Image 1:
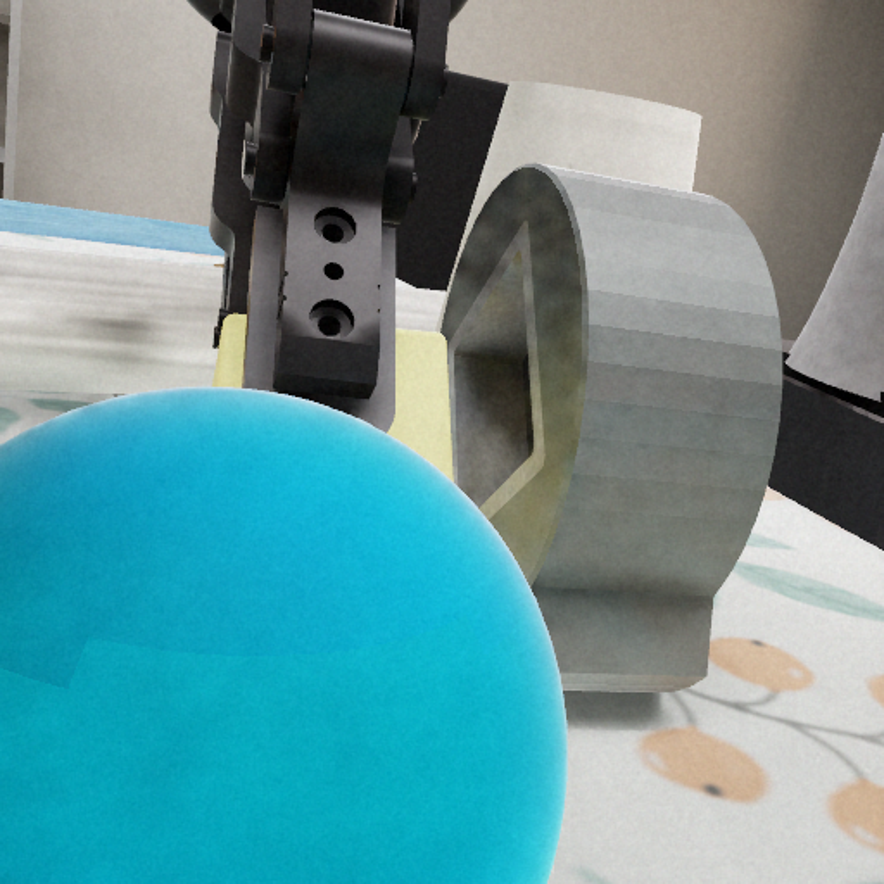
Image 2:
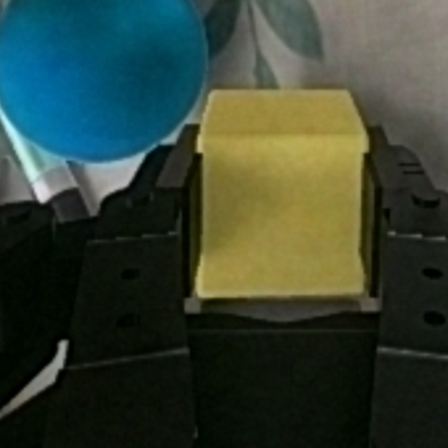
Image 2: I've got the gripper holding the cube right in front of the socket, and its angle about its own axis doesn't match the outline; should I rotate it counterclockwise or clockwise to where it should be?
Rotate it 2° clockwise.
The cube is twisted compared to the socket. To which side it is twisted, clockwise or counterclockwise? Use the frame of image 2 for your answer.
Counterclockwise
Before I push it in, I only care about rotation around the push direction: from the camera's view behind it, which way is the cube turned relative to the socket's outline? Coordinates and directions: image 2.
Counterclockwise
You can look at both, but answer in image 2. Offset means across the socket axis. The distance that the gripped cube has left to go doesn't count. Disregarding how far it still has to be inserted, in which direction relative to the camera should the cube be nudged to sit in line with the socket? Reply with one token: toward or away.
toward
